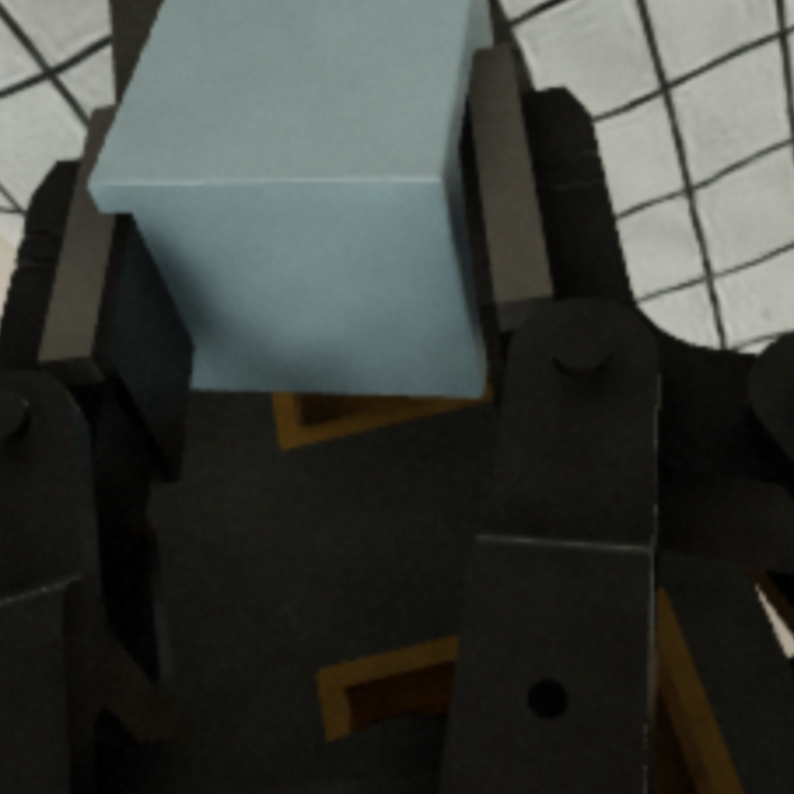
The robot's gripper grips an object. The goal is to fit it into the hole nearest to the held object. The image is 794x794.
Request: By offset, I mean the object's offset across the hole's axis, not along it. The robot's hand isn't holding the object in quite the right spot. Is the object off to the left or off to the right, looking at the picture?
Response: It's off to the left.

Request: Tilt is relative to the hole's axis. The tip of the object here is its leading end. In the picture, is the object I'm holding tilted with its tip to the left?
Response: No

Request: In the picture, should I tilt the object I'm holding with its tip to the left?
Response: Yes

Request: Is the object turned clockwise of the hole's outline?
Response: Yes.

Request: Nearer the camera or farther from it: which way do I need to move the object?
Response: Farther from it.
